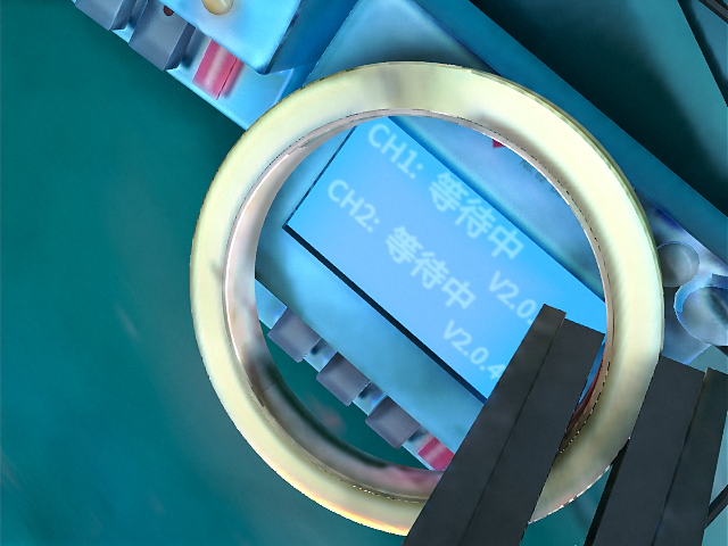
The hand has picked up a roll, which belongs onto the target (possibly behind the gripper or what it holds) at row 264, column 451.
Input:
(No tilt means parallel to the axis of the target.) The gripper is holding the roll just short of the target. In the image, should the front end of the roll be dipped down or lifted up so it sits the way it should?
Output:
up
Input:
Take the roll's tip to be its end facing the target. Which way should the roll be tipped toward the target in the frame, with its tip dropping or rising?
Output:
rising
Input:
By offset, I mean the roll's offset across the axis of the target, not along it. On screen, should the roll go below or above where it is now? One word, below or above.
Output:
above
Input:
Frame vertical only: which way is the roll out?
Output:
Toward the bottom
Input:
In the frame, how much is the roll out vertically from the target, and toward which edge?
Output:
3.5 mm, toward the bottom edge
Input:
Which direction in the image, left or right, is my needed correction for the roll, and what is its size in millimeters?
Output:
Right, 3.4 mm
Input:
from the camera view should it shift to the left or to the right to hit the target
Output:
to the right
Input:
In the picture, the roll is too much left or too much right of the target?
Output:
Too much left
